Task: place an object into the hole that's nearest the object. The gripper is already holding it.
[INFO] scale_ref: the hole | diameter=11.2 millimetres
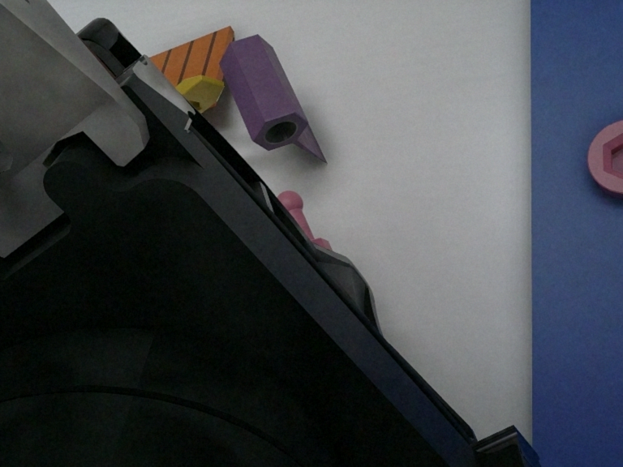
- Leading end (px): [283, 193]
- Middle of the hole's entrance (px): [280, 132]
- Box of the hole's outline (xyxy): [265, 121, 296, 143]
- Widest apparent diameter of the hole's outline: 33 px
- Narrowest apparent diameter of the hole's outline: 18 px
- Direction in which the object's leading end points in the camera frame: [-0.37, -0.84, 0.39]
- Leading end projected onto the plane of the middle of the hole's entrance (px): [257, 132]

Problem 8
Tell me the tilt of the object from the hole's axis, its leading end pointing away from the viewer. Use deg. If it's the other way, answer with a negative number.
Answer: -1

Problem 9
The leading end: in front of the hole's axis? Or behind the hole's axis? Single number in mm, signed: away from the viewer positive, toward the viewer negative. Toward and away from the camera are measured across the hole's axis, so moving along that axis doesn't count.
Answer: -5.5

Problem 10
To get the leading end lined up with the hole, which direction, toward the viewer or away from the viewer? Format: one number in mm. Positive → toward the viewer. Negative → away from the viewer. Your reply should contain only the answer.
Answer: -5.5

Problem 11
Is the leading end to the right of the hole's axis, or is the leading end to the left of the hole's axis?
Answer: Left

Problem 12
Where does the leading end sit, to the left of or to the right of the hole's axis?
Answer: Left
